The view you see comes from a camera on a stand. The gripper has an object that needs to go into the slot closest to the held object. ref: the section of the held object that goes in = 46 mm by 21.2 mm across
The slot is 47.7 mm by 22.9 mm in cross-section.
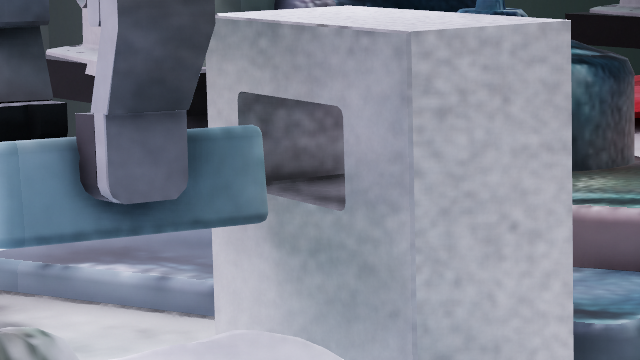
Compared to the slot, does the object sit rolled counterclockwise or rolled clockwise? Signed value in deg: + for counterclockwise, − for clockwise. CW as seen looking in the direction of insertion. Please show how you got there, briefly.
Across its leading end, its midline runs from [217, 129] to [225, 221]
Matched to the slot, that would run from [220, 129] to [222, 221]
So it's rolled about 8° counterclockwise
Answer: 8
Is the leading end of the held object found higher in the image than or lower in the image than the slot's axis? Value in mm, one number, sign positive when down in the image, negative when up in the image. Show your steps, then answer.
Leading end at [221, 175], slot at [289, 149]
Gap along the axis ≈ 15.3 mm
Pushed straight in, it lands at [281, 168]
Its miss has a component of 18.8 px down in the image
Scale that way ≈ 4.42 px/mm
Offset = 18.8 / 4.42 = 4.3 mm
Answer: 4.3
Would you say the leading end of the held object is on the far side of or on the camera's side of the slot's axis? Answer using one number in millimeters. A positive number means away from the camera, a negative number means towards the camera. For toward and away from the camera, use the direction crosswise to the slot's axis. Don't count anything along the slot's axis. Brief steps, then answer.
Leading end at [221, 175], slot at [289, 149]
Gap along the axis ≈ 15.3 mm
Pushed straight in, it lands at [281, 168]
Its miss has a component of 10.2 px away from the camera
Scale that way ≈ 2.16 px/mm
Offset = 10.2 / 2.16 = 4.7 mm
Answer: 4.7
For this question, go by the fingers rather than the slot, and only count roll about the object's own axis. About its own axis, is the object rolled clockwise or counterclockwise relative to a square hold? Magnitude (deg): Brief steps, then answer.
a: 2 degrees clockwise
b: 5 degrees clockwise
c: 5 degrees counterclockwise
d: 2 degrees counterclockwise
Across its leading end, its midline runs from [217, 129] to [225, 221]
Square in the fingers, that would run from [219, 129] to [223, 221]
So it's rolled about 5° counterclockwise
Answer: c
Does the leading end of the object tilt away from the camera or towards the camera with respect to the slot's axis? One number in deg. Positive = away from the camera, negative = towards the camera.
2
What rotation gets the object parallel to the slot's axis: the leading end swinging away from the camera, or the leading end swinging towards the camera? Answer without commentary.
Towards
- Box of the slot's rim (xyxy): [237, 90, 345, 212]
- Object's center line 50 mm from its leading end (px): [13, 193]
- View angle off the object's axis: 61 degrees
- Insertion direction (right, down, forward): [0.86, -0.10, 0.50]
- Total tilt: 2 degrees
